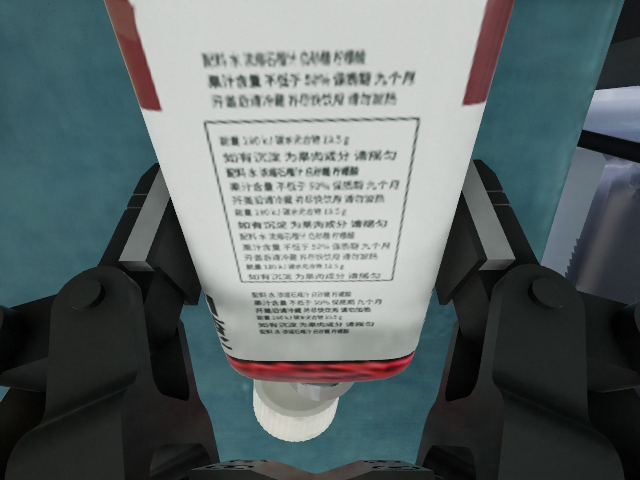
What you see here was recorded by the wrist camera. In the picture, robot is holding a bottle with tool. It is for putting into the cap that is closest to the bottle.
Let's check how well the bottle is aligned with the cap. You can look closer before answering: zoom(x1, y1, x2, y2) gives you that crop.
zoom(160, 60, 550, 450)
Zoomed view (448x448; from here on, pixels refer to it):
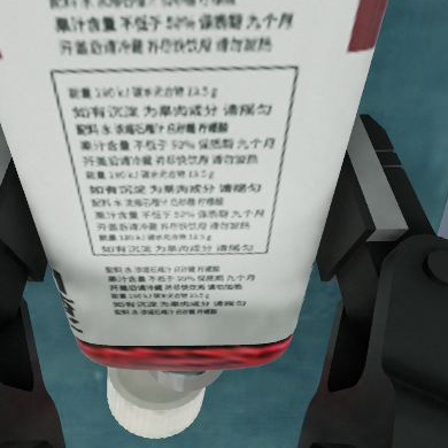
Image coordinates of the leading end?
x=185, y=348
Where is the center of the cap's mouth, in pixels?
x=158, y=364
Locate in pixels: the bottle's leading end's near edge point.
x=182, y=391
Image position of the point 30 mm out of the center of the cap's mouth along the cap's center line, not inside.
x=166, y=304
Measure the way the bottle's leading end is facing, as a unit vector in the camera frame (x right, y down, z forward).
[0.02, 0.82, 0.57]
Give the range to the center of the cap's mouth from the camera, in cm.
15.0 cm
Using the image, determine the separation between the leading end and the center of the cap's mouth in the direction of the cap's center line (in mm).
9
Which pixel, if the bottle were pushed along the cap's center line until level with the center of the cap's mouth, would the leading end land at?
x=182, y=366
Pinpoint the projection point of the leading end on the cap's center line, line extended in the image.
x=161, y=346
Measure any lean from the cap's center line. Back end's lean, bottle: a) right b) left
b
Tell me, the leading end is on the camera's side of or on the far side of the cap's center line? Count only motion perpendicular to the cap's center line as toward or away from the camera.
far side
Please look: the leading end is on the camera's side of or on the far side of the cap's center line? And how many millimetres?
1 mm to the far side
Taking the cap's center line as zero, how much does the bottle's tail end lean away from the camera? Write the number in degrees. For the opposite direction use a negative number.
-13
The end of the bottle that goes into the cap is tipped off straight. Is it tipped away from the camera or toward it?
away
